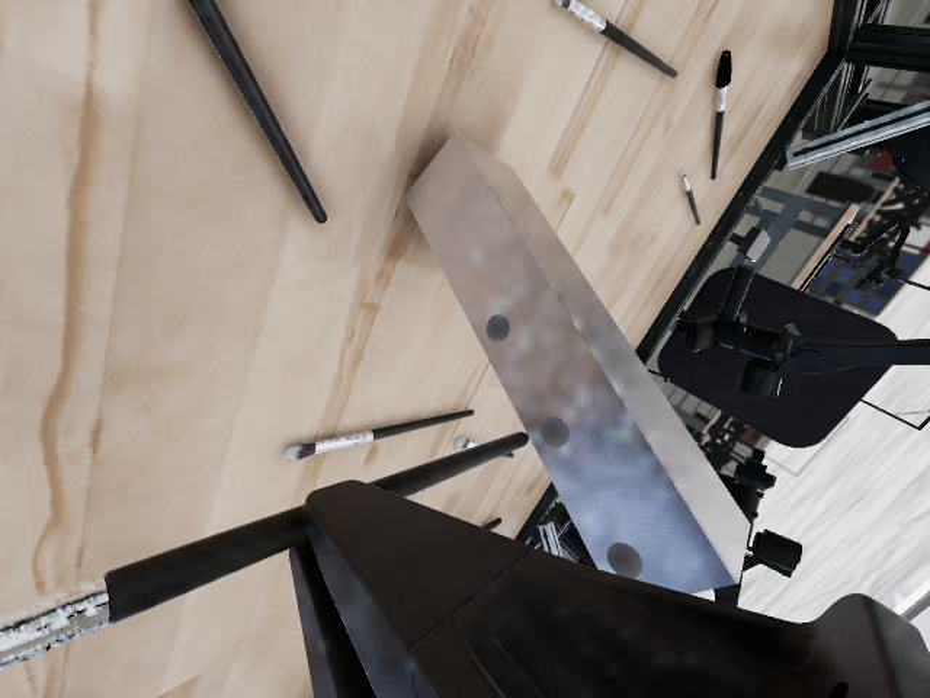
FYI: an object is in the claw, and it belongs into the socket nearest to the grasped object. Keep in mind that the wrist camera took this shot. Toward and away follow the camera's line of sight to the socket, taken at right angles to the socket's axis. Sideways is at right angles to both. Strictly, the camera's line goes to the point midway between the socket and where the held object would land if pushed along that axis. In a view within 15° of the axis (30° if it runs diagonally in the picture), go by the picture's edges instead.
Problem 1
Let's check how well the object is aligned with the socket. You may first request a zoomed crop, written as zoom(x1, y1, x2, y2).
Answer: zoom(480, 370, 630, 520)
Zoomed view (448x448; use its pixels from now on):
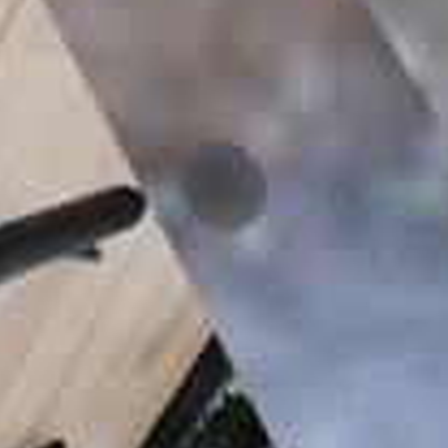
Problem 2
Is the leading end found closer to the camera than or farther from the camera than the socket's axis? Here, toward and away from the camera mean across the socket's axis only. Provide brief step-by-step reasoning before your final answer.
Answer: Leading end at (135, 201), socket at (222, 186)
Gap along the axis ≈ 3.0 mm
Pushed straight in, it lands at (148, 197)
Its miss has a component of 72.5 px farther from the camera
Scale that way ≈ 7.8 px/mm
Offset = 72.5 / 7.8 = 9.3 mm
=> farther
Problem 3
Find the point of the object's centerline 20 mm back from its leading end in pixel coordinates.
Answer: (33, 241)
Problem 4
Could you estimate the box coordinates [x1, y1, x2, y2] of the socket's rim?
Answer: [181, 140, 265, 233]
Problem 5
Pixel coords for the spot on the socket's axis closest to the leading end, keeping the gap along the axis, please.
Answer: (209, 191)
